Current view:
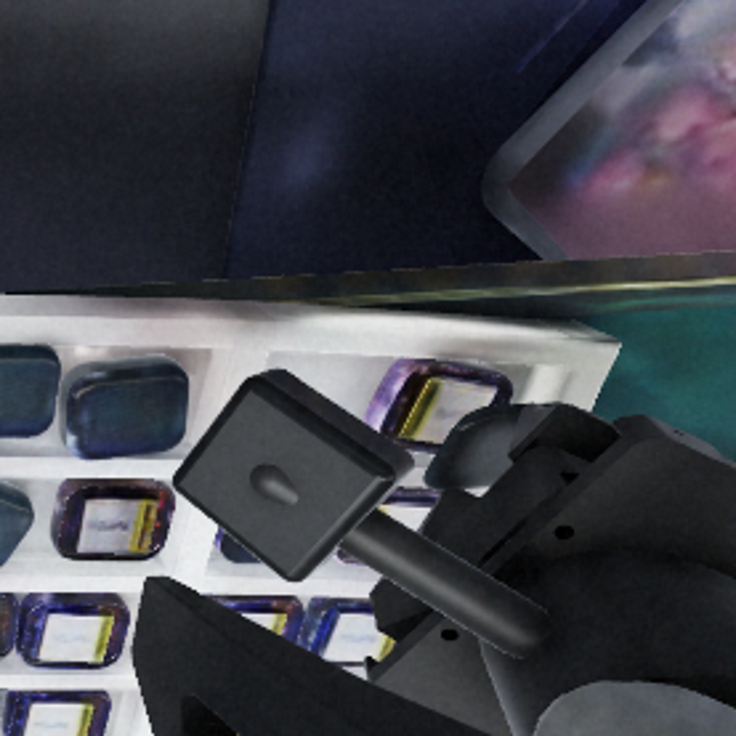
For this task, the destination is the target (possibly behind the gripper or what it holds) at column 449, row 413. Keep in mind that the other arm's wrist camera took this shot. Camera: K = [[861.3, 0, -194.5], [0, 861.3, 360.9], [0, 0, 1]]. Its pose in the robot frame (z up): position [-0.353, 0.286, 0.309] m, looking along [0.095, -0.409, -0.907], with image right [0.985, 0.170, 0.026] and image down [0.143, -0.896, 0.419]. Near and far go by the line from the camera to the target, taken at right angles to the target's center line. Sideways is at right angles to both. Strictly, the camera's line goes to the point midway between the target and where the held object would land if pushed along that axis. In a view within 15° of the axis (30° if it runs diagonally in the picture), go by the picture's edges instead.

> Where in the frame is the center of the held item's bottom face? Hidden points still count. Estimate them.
x=495, y=446

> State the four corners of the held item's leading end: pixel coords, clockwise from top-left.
x=464, y=406, x=582, y=400, x=522, y=482, x=412, y=490

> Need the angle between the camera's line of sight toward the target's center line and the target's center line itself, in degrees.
46 degrees

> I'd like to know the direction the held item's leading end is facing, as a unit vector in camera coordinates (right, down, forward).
[-0.14, -0.57, 0.81]

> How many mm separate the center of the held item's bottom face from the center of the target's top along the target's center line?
26.8 mm

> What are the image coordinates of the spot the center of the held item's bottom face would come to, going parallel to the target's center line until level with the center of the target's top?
x=442, y=410

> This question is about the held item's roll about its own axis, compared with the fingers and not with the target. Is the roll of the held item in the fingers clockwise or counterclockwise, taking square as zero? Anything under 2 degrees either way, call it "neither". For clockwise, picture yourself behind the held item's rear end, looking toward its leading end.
Counterclockwise

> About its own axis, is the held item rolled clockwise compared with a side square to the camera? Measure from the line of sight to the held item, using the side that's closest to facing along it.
No

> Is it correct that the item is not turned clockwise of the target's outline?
Yes

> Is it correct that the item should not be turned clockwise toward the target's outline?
No

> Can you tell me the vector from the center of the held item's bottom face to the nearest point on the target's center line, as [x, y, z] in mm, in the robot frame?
[3.2, -0.9, 0.0]

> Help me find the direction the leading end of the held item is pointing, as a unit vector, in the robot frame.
[-0.15, 0.16, -0.98]

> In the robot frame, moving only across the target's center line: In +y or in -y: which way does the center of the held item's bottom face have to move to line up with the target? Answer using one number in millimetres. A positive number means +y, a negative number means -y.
-0.9

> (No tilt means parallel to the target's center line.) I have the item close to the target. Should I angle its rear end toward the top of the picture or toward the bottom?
Top

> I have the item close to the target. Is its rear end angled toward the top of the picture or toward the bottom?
Bottom

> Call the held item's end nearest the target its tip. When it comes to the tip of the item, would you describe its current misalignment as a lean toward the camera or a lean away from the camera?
Toward
